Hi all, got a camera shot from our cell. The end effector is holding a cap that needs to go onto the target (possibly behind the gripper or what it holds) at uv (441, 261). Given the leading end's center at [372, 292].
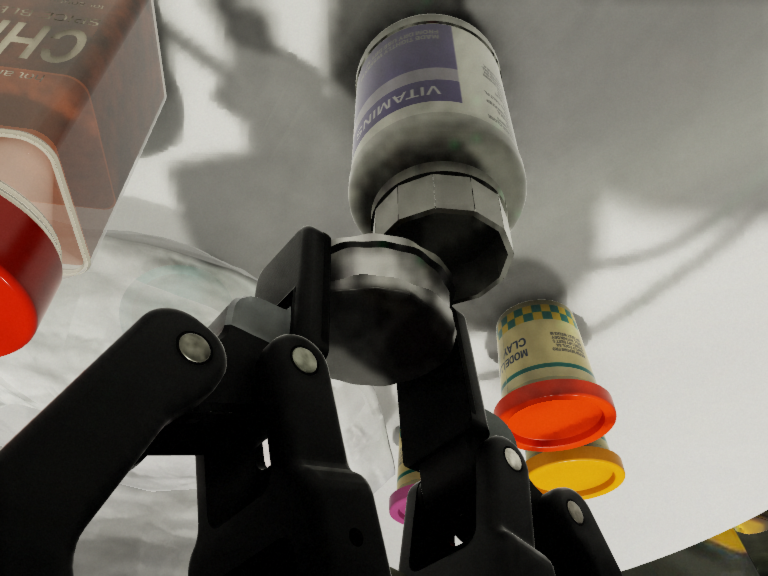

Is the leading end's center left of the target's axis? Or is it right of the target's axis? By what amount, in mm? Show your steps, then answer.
Leading end at [372, 292], target at [441, 261]
Gap along the axis ≈ 3.4 mm
Pushed straight on, it lands at [372, 282]
Its miss has a component of 69.5 px left
Scale that way ≈ 4.11 px/mm
Offset = 69.5 / 4.11 = 16.9 mm
Answer: left, 16.9 mm
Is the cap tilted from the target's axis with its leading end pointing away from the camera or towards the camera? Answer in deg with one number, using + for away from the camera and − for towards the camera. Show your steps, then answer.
If it were straight, the cap would be seen about 49° from end-on
It's seen about 49° from end-on
Its back end leans 49 - 49 = 0°
Answer: 0
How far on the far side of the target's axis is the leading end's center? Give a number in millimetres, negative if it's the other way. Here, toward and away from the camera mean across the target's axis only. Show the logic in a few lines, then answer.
Leading end at [372, 292], target at [441, 261]
Gap along the axis ≈ 3.4 mm
Pushed straight on, it lands at [372, 282]
Its miss has a component of 18.9 px away from the camera
Scale that way ≈ 2.79 px/mm
Offset = 18.9 / 2.79 = 6.8 mm
Answer: 6.8
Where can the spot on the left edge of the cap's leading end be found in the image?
[291, 294]
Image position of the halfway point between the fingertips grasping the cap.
[366, 289]
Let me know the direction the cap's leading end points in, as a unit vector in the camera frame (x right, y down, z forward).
[0.02, -0.75, 0.66]
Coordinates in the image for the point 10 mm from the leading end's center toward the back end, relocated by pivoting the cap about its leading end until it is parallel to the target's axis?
[372, 325]
